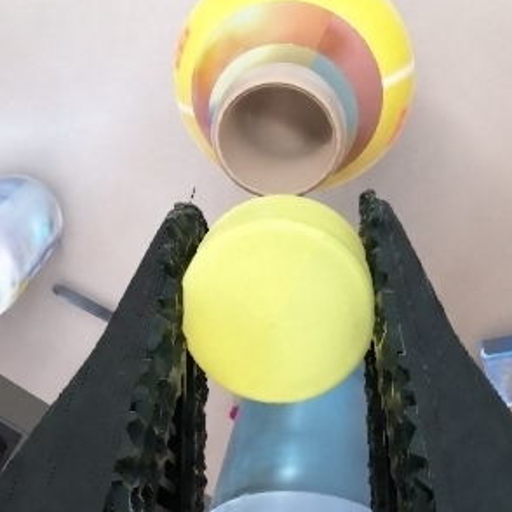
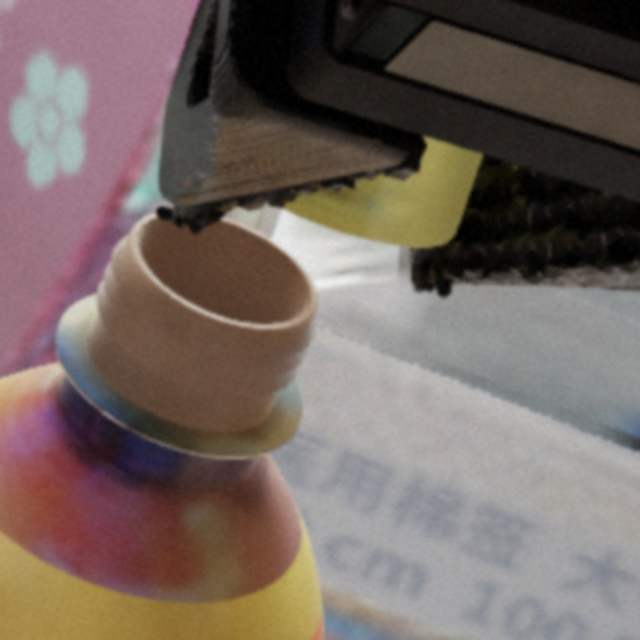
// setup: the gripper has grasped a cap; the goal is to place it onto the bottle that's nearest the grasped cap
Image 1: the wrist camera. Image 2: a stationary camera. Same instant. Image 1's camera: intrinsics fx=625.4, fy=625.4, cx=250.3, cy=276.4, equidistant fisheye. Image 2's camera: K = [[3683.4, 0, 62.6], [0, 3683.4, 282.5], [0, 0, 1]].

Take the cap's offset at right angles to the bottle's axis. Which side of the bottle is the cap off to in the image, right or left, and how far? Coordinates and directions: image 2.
Right, 7.9 mm
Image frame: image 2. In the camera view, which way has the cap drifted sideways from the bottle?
To the right
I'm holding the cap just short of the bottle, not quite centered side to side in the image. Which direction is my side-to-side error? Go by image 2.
Rightward.
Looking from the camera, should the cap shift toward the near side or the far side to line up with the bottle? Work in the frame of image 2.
Far side
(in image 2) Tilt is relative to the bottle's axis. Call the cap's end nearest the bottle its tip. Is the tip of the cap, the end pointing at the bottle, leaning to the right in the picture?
Yes
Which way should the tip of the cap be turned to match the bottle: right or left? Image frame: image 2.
Left
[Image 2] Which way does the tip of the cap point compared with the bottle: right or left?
Right
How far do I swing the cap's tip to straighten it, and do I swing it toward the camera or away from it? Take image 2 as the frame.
12°, away from the camera
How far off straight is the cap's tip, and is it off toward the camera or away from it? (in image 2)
12°, toward the camera
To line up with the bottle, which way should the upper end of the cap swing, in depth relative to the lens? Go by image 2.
Toward the lens
